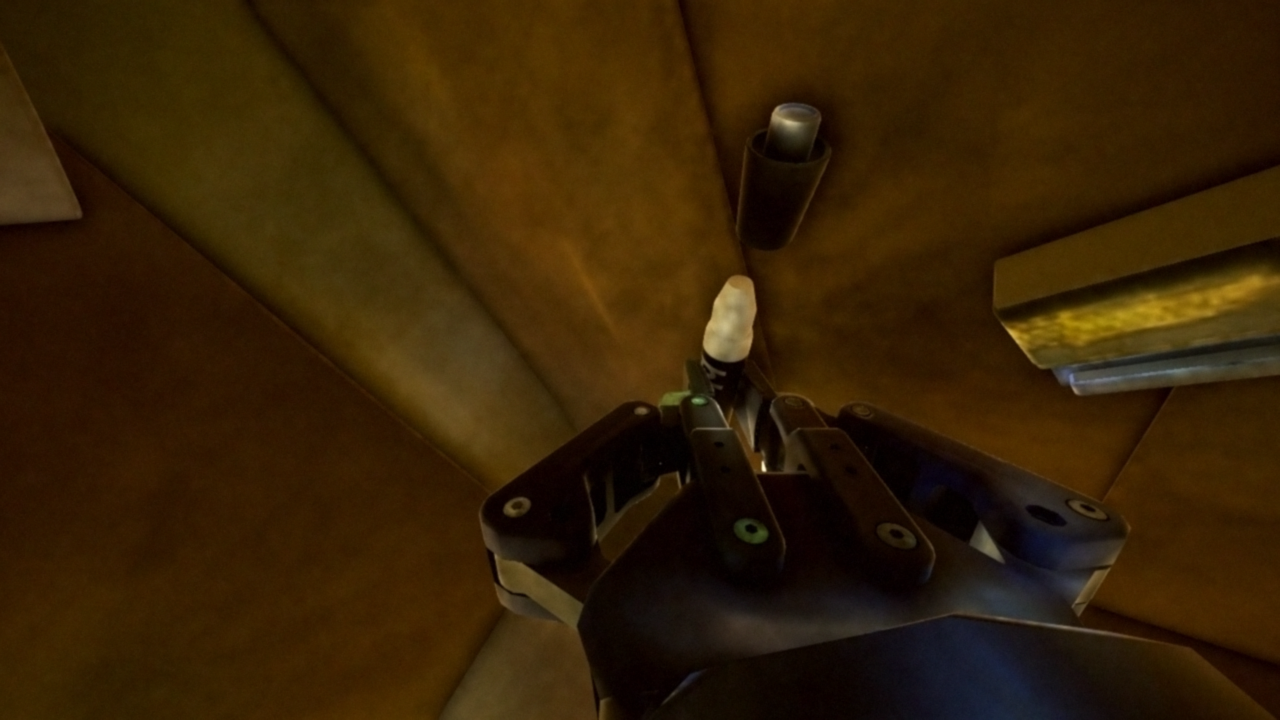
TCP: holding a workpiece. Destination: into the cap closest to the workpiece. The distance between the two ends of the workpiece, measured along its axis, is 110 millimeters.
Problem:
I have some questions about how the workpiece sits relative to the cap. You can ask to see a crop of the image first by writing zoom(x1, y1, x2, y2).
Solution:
zoom(640, 190, 870, 420)
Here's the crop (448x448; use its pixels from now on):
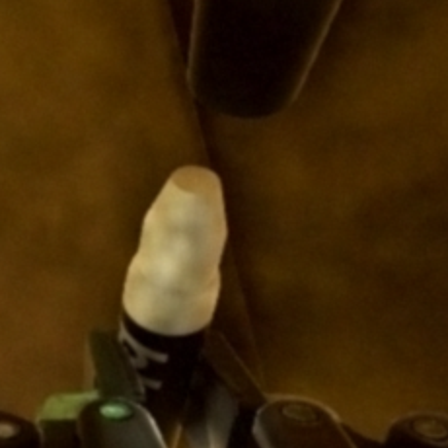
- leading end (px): (195, 179)
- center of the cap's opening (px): (241, 83)
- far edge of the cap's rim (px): (248, 55)
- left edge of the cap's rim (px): (189, 74)
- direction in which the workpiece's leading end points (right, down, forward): [0.01, -0.69, -0.72]
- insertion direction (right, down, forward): [-0.01, -0.60, -0.80]
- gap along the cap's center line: 2.14 cm
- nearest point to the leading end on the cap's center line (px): (210, 196)
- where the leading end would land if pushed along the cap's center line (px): (224, 67)

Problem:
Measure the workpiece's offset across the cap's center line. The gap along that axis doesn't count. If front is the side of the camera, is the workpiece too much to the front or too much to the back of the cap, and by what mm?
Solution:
Too much to the back, 3.2 mm.

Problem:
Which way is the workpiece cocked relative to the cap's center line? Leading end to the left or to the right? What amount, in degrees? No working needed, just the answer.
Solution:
1° left

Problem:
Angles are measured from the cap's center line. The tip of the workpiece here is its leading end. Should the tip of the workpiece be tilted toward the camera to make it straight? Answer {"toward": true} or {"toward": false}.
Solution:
{"toward": true}

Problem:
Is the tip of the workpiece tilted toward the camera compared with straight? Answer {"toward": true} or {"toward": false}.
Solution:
{"toward": false}

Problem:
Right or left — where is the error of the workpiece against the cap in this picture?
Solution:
Left
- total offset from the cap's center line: 0.44 cm
